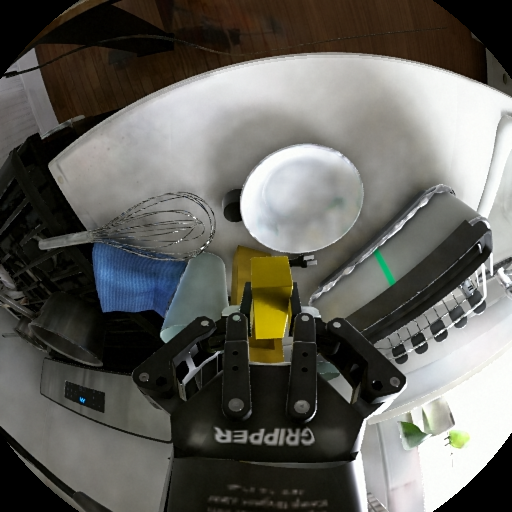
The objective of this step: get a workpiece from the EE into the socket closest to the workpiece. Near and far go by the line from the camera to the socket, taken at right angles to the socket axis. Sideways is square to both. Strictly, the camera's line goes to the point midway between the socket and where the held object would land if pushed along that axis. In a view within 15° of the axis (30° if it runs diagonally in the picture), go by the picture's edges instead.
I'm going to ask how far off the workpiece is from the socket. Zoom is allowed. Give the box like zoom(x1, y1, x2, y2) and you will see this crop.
zoom(190, 230, 360, 400)
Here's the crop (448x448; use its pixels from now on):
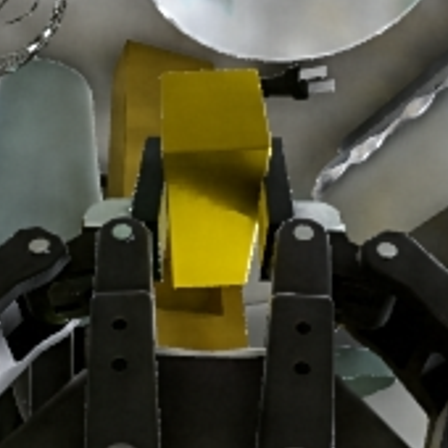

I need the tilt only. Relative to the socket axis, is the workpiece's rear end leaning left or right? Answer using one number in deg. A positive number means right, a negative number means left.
-17

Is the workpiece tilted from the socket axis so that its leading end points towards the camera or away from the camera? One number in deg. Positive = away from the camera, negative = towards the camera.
17

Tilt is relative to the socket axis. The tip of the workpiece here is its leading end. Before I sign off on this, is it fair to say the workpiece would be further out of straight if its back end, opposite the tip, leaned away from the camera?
No

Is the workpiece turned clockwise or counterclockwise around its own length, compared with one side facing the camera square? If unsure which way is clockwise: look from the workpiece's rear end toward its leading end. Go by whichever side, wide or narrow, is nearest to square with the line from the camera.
Counterclockwise

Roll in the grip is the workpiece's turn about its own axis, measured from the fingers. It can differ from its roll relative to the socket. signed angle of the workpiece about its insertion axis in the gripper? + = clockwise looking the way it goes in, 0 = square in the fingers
-5°

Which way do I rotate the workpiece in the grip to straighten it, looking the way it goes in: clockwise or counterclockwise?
clockwise

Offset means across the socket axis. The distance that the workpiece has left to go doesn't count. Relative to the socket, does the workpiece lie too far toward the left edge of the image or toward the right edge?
It lies too far toward the left edge.

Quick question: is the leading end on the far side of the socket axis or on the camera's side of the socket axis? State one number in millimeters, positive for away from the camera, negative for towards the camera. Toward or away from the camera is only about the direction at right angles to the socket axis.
1.4

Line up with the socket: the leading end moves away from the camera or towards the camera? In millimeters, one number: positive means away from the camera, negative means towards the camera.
-1.4
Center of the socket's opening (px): (188, 278)
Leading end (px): (207, 253)
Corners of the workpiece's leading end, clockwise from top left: (170, 222), (239, 219), (246, 284), (172, 288)
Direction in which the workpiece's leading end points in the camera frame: [0.03, 0.71, 0.70]
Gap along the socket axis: 18.8 mm
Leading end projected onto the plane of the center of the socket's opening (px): (187, 274)
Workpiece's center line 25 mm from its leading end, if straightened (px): (237, 220)
